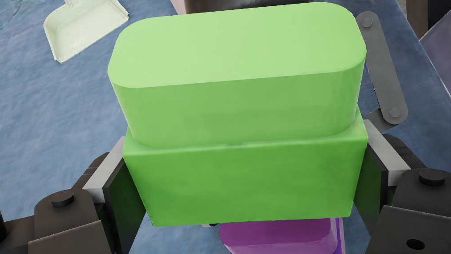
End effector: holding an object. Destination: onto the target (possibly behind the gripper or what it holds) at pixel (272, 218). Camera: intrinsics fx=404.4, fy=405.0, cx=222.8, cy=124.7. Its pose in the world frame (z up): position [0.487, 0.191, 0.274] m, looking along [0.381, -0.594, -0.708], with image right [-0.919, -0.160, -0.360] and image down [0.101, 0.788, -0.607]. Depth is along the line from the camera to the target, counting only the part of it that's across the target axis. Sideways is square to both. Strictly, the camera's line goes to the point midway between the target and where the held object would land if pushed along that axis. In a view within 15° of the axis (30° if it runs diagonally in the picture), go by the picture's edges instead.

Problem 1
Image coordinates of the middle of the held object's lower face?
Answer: [246, 146]
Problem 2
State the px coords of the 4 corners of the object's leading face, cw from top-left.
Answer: [171, 95], [319, 84], [350, 217], [153, 227]
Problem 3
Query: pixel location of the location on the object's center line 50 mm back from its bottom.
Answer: [235, 34]
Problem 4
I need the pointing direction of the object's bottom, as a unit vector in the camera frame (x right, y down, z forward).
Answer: [0.11, 0.68, 0.72]
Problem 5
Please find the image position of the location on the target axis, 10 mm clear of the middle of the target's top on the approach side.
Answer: [266, 209]
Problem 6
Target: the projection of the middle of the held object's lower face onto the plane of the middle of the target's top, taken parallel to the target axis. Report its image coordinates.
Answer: [295, 234]
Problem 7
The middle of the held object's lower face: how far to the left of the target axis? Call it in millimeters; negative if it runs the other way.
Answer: -6.3
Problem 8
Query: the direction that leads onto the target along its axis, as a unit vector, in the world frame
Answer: [0.00, 0.00, -1.00]
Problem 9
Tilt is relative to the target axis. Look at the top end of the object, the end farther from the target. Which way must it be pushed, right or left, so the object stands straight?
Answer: Left
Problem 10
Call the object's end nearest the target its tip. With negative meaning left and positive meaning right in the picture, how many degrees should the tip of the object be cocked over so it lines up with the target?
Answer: 15°
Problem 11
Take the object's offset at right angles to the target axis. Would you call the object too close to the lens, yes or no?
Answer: Yes
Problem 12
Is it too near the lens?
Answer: Yes
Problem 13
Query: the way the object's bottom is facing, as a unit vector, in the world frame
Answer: [0.25, 0.09, -0.97]
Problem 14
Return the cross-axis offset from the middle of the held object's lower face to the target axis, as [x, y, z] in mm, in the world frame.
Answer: [13.3, -9.0, 0.0]
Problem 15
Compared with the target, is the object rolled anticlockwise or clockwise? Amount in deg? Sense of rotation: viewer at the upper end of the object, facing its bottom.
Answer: Anticlockwise, 6°
